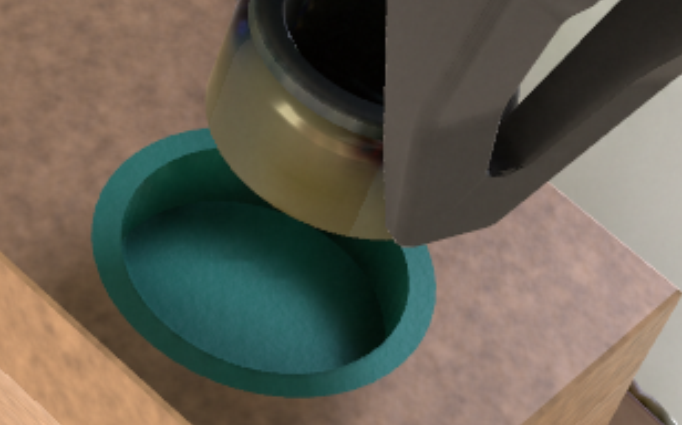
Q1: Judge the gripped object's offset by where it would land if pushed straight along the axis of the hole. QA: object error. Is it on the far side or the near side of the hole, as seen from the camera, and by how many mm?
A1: Far side, 4.4 mm
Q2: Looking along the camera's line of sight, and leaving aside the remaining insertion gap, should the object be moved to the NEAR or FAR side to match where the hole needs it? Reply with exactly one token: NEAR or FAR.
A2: NEAR
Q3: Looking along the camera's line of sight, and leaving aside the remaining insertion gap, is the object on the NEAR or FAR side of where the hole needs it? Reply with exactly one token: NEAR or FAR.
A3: FAR
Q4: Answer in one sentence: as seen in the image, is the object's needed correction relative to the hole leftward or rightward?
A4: Its needed correction is leftward.
